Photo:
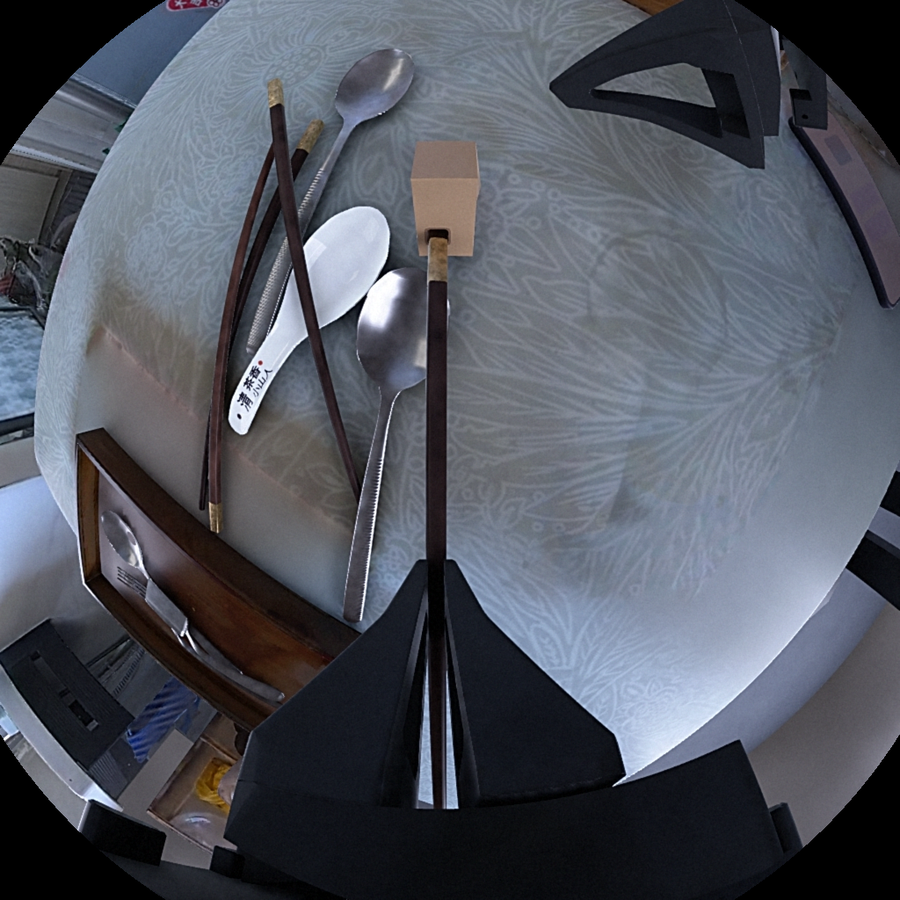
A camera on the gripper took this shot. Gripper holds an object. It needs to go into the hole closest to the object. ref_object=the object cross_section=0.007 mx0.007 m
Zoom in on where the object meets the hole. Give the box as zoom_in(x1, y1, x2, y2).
zoom_in(380, 220, 480, 320)
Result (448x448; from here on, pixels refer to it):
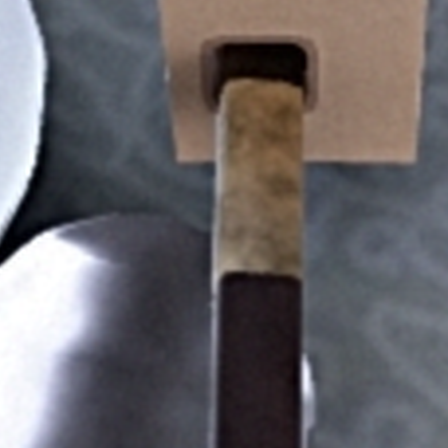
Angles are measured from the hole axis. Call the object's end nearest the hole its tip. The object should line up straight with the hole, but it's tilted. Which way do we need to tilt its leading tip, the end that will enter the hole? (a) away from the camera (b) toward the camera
a
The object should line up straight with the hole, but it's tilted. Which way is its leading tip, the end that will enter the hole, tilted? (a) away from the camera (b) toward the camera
b
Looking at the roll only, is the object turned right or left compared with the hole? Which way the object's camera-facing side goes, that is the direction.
Right
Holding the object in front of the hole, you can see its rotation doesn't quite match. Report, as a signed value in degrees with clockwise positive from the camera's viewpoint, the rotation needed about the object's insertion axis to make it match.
-10 degrees
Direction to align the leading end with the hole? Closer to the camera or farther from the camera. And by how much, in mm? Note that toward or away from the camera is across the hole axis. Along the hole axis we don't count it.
Closer, 0.3 mm
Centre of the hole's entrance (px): [259, 76]
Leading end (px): [260, 99]
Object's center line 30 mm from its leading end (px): [256, 378]
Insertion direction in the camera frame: [0.02, -0.97, 0.22]
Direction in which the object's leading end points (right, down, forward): [0.00, -0.99, 0.16]
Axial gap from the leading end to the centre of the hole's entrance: 2.7 mm
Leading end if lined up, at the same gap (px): [258, 97]
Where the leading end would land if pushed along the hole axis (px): [261, 78]
